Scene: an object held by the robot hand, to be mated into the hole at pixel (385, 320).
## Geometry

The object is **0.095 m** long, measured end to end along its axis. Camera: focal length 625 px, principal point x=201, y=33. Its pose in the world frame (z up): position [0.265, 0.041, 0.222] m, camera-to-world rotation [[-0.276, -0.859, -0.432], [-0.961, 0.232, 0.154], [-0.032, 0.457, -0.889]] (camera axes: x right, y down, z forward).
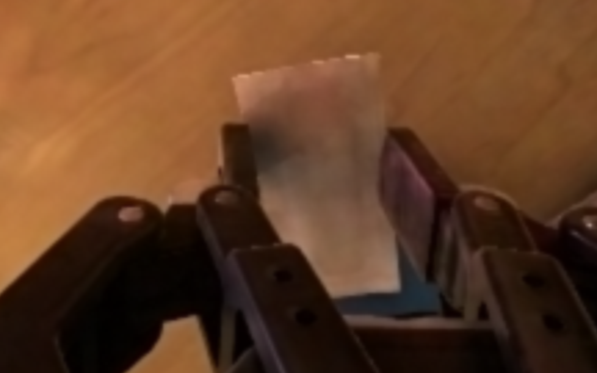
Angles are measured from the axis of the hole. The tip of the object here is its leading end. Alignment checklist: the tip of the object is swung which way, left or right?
left
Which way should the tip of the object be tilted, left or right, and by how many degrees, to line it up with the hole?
Right, 3 degrees
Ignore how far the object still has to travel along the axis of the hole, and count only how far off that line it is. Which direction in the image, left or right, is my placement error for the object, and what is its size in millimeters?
Left, 11 mm
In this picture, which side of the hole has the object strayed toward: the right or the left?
It has strayed toward the left.
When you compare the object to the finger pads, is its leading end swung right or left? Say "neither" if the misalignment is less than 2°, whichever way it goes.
Right
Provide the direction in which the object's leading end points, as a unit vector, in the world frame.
[-0.99, 0.06, -0.11]
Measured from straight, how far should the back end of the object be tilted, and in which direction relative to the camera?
6°, away from the camera
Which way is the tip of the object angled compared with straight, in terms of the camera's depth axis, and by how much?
Away from the camera, 6°
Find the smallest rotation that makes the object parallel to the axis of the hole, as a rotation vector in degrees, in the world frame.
[0, 6, 3]
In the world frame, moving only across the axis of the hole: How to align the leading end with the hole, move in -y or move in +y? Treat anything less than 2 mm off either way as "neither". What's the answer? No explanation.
-y
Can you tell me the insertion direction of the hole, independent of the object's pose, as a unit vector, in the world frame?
[-1.00, 0.00, 0.00]
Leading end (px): x=344, y=296
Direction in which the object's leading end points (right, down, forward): [0.22, 0.82, 0.53]
